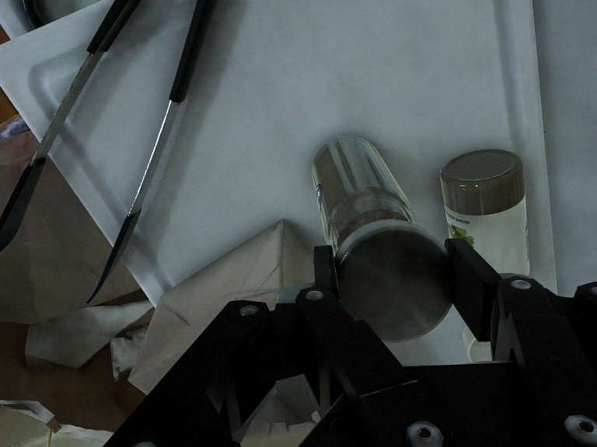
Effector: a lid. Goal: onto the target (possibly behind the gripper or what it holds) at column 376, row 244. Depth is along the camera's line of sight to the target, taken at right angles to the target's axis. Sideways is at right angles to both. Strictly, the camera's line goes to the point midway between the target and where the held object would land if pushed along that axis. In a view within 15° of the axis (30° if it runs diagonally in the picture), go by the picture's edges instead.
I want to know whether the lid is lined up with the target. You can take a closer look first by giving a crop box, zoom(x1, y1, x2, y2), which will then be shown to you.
zoom(260, 140, 500, 380)
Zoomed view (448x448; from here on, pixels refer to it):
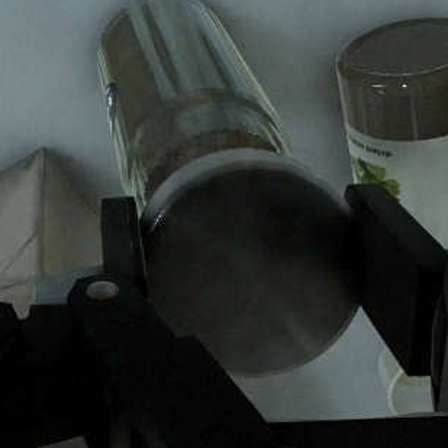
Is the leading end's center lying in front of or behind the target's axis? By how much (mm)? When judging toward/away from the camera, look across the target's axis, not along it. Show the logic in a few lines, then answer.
Leading end at (240, 253), target at (217, 195)
Gap along the axis ≈ 26.4 mm
Pushed straight on, it lands at (214, 187)
Its miss has a component of 8.6 px toward the viewer
Scale that way ≈ 3.51 px/mm
Offset = 8.6 / 3.51 = 2.5 mm
=> In front, 2.5 mm
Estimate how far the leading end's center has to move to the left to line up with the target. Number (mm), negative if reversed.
0.0
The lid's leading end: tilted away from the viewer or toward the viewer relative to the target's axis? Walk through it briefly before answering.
If it were straight, the lid would be seen about 39° from end-on
It's seen about 20° from end-on
Its rear end leans 39 - 20 = 19° toward the viewer, so its leading end points away from the viewer
=> Away
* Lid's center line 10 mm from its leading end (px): (250, 268)
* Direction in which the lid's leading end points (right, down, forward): [0.01, -0.18, 0.98]
